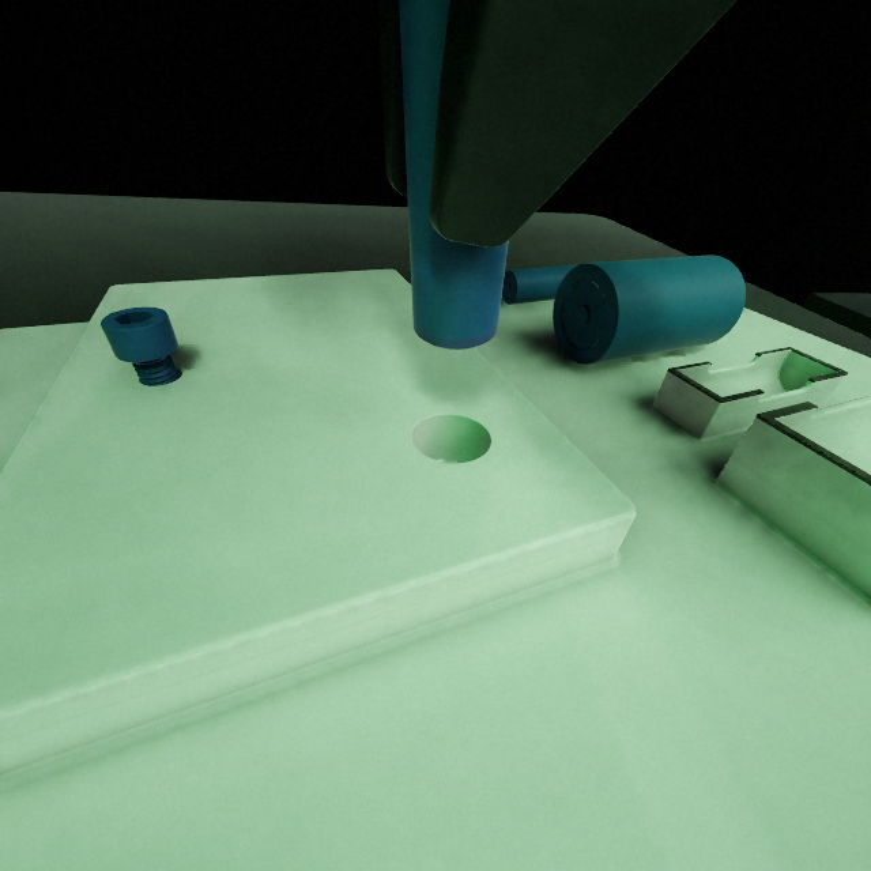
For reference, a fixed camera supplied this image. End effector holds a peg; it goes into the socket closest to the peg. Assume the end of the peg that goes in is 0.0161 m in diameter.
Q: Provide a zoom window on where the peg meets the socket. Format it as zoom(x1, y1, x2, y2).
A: zoom(210, 150, 600, 540)
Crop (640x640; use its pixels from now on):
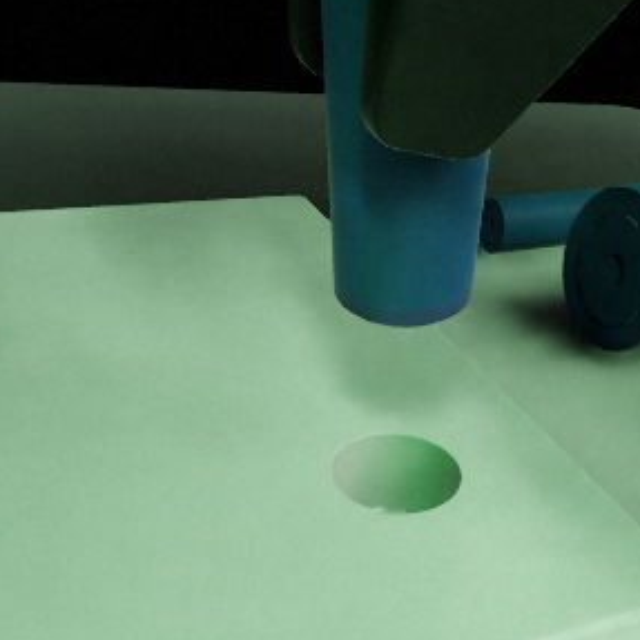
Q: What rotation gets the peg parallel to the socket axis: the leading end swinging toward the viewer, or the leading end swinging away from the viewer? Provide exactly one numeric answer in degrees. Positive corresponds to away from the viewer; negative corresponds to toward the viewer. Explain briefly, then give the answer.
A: If it were straight, the peg would be seen about 67° from end-on
It's seen about 58° from end-on
Its back end leans 67 - 58 = 9° toward the viewer, so its leading end points away from the viewer
So: -9
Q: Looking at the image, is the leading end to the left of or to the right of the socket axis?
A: left
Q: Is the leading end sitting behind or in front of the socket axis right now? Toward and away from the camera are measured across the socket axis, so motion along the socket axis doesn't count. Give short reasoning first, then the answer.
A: Leading end at (402, 290), socket at (396, 469)
Gap along the axis ≈ 22.4 mm
Pushed straight in, it lands at (389, 446)
Its miss has a component of 22.5 px away from the viewer
Scale that way ≈ 4.45 px/mm
Offset = 22.5 / 4.45 = 5.1 mm
So: behind
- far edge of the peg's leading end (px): (405, 255)
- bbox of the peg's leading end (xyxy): [333, 255, 471, 330]
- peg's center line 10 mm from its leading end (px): (406, 207)
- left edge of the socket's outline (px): (331, 463)
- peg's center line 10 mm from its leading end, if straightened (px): (410, 202)
